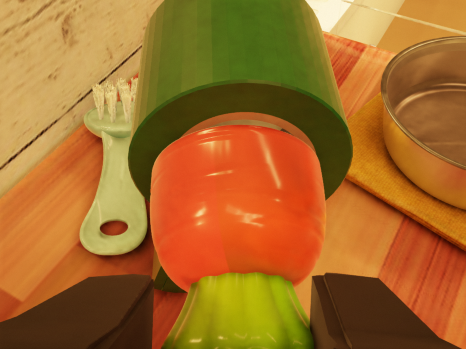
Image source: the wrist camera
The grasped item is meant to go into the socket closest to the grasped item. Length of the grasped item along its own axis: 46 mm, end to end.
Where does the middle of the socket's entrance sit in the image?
(240, 168)
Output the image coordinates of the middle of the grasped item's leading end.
(234, 172)
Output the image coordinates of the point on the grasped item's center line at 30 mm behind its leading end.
(240, 309)
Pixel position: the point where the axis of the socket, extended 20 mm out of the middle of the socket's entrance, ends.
(244, 226)
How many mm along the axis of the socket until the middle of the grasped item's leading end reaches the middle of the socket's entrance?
22.7 mm
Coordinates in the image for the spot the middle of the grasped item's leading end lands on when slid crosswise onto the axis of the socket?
(245, 235)
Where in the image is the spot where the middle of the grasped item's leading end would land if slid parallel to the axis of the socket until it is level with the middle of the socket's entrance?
(230, 103)
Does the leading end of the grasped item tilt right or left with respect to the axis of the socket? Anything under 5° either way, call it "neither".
neither
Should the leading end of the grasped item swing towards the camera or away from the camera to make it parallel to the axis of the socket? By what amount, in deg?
Away, 10.5°
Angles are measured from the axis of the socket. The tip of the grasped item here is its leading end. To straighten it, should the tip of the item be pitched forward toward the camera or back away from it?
The tip should be pitched back away from the camera.
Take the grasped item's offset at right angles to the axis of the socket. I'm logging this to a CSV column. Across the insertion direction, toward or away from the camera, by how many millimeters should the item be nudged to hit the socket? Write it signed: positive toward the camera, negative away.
-24.8
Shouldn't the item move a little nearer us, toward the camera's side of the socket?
No
